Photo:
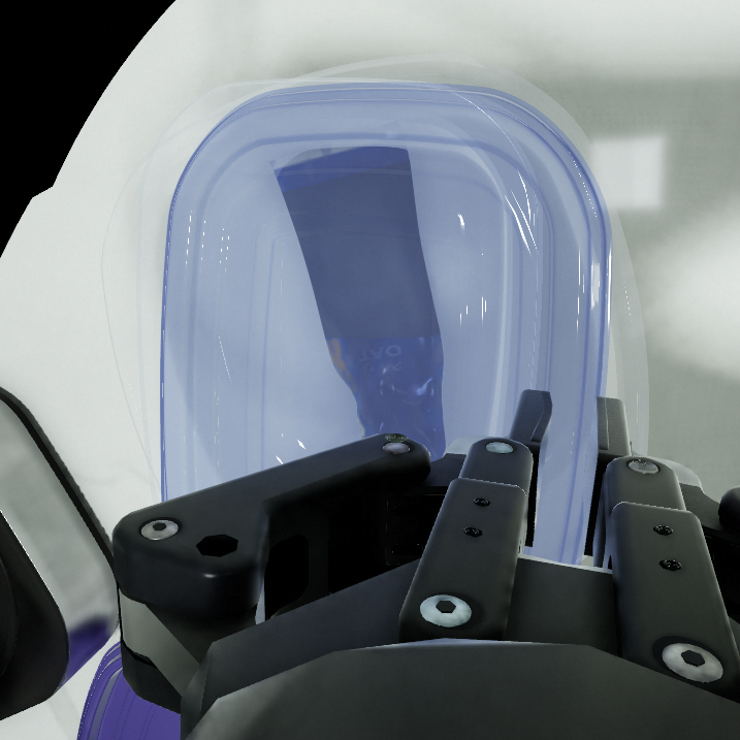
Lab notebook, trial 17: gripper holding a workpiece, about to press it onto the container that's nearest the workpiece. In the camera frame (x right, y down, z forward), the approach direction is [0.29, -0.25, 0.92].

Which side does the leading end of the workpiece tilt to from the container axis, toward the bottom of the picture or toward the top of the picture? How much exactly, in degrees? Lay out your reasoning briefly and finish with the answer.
Leading end at [358, 407]
10 mm back along its center line: [345, 415]
If it were straight, that would be at [347, 418]
The difference has a component of 2.8 px toward the top of the picture
At about 3.75 px/mm, that's 2.8 / 3.75 = 0.7 mm
Its back end leans asin(0.7 / 10) = 4° that way, so its leading end points toward the bottom of the picture
=> Down, 4 degrees

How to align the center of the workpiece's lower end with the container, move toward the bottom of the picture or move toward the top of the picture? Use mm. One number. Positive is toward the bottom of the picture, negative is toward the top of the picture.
-6.2

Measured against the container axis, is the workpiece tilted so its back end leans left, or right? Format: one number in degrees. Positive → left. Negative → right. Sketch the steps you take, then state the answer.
Leading end at [358, 407]
10 mm back along its center line: [345, 415]
If it were straight, that would be at [347, 418]
The difference has a component of 2.0 px left
At about 3.78 px/mm, that's 2.0 / 3.78 = 0.5 mm
Its back end leans asin(0.5 / 10) = 3° that way, so its leading end points right
=> 3
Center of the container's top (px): [317, 372]
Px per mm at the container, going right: 3.4
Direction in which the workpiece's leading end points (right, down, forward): [0.34, -0.17, 0.92]
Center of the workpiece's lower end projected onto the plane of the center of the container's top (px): [367, 398]
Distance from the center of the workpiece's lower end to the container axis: 15.8 mm
